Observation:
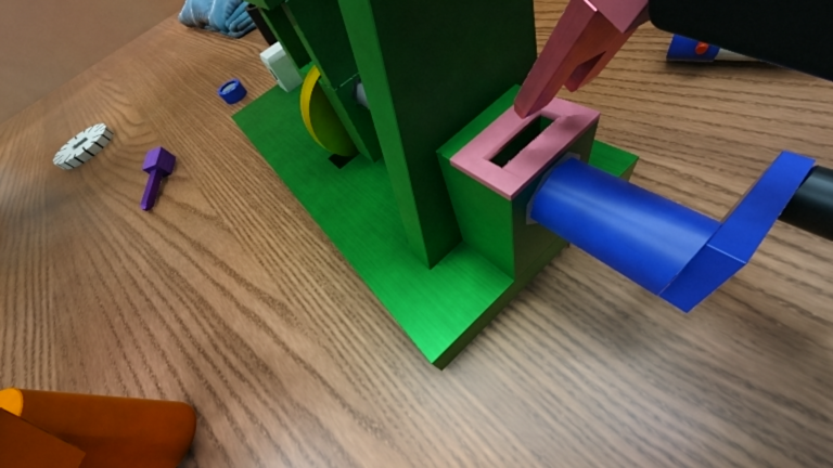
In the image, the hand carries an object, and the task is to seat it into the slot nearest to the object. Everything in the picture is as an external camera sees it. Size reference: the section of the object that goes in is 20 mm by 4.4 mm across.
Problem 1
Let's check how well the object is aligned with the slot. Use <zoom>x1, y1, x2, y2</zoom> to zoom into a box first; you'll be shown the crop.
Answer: <zoom>400, 0, 640, 240</zoom>
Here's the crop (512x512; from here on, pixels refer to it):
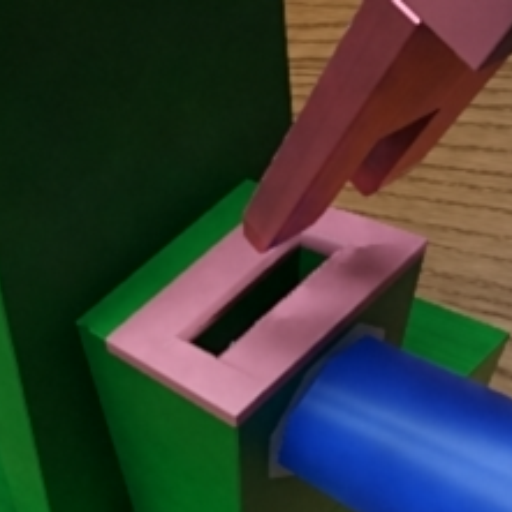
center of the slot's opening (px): (261, 290)
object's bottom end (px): (318, 209)
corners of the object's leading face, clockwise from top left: (234, 234), (373, 160), (397, 185), (258, 262)
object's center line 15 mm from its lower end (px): (418, 68)
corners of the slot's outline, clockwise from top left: (181, 335), (300, 230), (341, 245), (218, 354)
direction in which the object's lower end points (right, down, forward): [-0.10, 0.31, 0.95]
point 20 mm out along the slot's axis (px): (262, 119)
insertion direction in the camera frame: [0.28, 0.52, 0.80]
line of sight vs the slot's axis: 49°
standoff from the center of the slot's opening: 10.6 mm
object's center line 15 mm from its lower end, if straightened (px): (332, 46)
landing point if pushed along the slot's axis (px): (311, 291)

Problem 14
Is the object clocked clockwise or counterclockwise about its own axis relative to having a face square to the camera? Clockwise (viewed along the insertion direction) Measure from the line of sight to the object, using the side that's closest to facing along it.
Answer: clockwise

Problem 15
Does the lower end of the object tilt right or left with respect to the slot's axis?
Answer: left

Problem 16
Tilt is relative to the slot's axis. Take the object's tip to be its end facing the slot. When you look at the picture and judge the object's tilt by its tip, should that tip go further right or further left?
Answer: The tip should go further right.

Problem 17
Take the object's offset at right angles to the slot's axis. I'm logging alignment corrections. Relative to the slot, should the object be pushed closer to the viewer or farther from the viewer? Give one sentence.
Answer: It should be pushed farther from the viewer.

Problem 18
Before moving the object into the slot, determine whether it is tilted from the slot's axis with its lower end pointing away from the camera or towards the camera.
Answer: away

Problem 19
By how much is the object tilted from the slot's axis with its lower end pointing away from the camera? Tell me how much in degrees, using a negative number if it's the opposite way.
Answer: 11

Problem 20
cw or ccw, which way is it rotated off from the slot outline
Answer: cw
